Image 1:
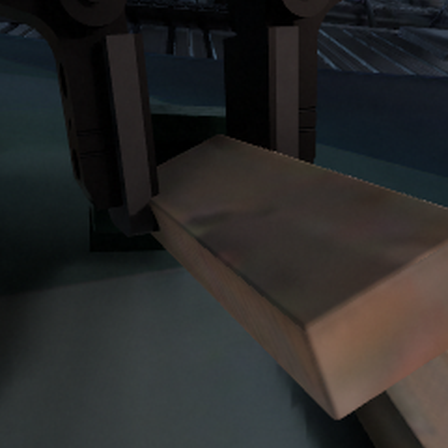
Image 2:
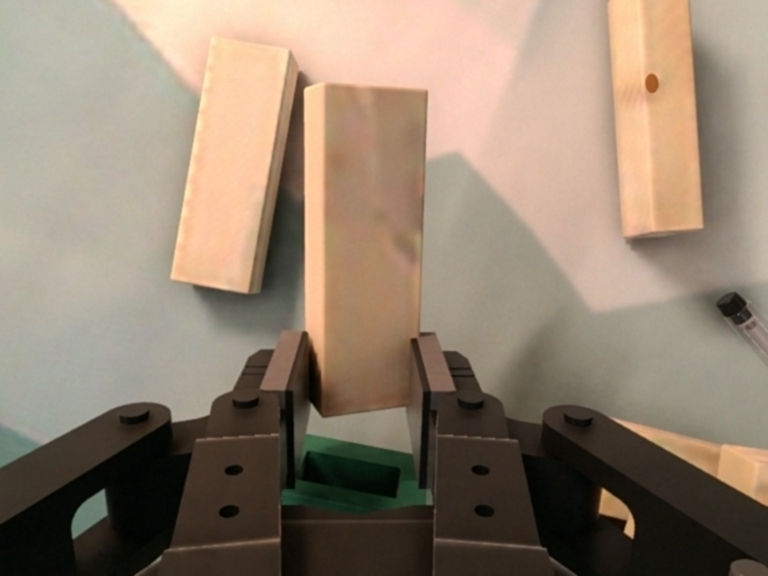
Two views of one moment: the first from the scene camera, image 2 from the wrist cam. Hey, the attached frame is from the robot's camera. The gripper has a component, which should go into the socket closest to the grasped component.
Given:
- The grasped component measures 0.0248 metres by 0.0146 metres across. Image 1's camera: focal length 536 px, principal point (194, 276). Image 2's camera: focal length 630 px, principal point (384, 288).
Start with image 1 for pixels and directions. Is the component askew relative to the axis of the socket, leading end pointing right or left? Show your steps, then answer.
Leading end at (185, 184)
50 mm back along its center line: (296, 253)
If it were straight, that would be at (252, 255)
The difference has a component of 45.1 px right
At about 6.26 px/mm, that's 45.1 / 6.26 = 7.2 mm
Its back end leans asin(7.2 / 50) = 8° that way, so its leading end points left
Answer: Left
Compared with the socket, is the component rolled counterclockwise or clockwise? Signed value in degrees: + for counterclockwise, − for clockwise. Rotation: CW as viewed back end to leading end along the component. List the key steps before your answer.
Across its leading end, its midline runs from (139, 209) to (230, 160)
Matched to the socket, that would run from (133, 186) to (233, 183)
So it's rolled about 27° counterclockwise
Answer: 27
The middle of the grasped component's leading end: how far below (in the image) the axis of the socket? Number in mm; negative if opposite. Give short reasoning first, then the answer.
Leading end at (185, 184), socket at (168, 169)
Gap along the axis ≈ 20.1 mm
Pushed straight in, it lands at (170, 169)
Its miss has a component of 0.8 px up in the image
Scale that way ≈ 3.74 px/mm
Offset = 0.8 / 3.74 = 0.2 mm
Answer: -0.2
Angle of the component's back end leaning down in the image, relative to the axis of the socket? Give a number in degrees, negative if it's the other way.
1
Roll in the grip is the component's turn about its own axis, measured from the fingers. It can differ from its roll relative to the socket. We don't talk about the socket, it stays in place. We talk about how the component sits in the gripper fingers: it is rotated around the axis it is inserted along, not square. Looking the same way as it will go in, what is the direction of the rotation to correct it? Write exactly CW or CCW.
CW
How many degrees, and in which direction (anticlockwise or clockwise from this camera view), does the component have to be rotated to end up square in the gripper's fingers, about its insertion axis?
20°, clockwise
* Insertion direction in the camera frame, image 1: [-0.22, -0.36, 0.91]
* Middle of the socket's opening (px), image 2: (350, 473)
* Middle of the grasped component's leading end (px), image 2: (361, 401)
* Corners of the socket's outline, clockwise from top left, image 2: (307, 450), (401, 468), (397, 499), (295, 479)
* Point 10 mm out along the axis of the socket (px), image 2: (356, 438)
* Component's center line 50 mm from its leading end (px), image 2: (363, 200)
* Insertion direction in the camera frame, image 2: [-0.16, 0.96, 0.22]
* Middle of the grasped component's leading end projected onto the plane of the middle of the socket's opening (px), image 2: (348, 473)
